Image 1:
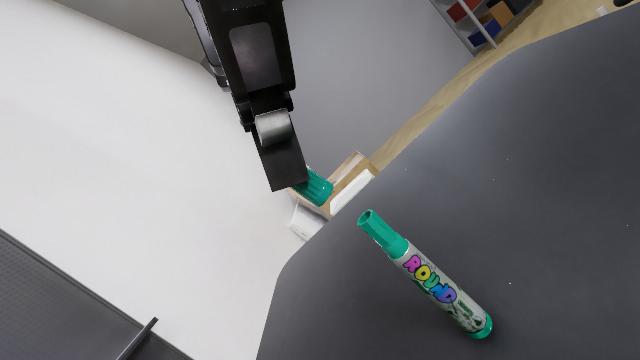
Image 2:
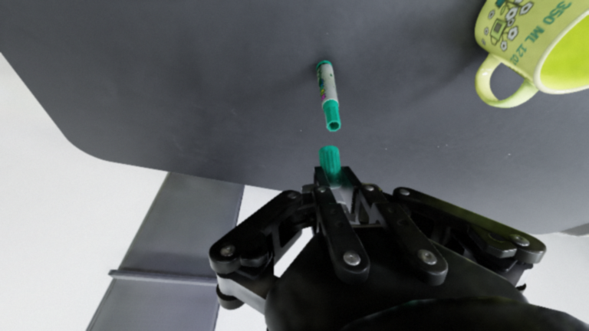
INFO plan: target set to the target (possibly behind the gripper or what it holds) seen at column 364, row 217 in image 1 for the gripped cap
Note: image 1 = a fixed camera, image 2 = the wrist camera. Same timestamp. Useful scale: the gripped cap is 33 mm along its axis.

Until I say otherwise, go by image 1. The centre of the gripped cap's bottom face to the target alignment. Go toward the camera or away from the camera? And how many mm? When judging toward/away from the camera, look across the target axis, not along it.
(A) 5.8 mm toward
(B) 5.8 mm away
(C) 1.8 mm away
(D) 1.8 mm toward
A
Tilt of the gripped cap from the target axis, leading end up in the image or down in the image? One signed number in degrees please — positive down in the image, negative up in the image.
-8.2
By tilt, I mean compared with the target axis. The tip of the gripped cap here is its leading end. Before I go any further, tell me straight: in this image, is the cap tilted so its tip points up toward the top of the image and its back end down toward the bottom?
Yes
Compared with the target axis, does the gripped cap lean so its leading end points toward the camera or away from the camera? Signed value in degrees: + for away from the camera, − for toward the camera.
3.0
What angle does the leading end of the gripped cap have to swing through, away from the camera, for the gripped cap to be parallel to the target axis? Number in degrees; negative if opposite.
-3.0
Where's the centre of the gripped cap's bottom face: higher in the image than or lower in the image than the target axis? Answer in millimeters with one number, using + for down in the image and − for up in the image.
6.8
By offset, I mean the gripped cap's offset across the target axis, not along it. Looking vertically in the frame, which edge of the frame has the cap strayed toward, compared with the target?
The bottom edge
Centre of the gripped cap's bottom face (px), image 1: (325, 195)
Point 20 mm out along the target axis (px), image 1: (341, 195)
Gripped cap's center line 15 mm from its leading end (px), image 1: (305, 182)
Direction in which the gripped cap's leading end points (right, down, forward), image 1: [0.80, 0.56, 0.22]
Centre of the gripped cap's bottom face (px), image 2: (328, 151)
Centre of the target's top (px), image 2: (333, 126)
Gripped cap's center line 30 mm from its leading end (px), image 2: (332, 182)
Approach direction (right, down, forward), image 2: [0.02, -0.77, 0.64]
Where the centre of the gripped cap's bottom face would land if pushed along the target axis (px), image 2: (325, 131)
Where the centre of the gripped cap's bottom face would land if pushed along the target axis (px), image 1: (354, 222)
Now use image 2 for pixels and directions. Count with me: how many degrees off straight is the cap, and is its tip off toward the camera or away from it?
8.7 degrees, toward the camera.
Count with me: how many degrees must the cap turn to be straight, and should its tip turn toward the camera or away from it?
8.7 degrees, away from the camera.
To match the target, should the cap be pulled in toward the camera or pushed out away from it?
Pulled in
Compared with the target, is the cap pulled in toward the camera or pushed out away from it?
Pushed out
